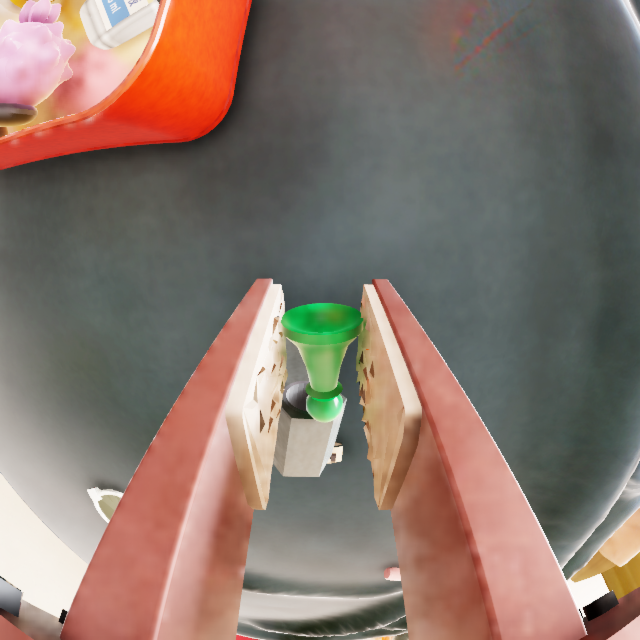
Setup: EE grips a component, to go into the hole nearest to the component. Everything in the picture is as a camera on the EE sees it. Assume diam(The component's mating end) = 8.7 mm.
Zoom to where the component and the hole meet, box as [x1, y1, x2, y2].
[180, 260, 420, 500]
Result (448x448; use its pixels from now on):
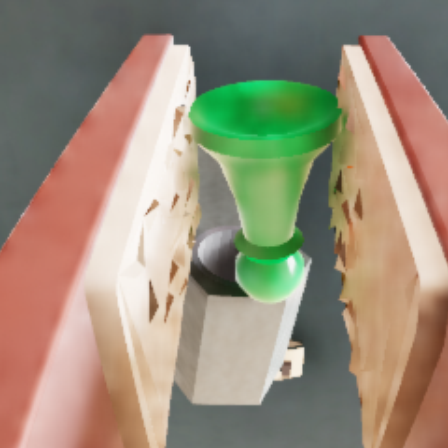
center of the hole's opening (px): (241, 255)
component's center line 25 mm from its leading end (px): (265, 117)
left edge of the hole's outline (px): (199, 246)
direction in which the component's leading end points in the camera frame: [0.03, 0.92, 0.39]
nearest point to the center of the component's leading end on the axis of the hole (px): (241, 254)
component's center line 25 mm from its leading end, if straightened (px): (308, 122)
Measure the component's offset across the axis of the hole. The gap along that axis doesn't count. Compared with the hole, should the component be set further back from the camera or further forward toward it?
Further back
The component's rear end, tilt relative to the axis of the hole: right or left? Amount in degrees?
left, 11.0°
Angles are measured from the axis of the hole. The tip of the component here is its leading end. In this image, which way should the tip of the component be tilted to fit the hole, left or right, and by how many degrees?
Left, 11.0 degrees
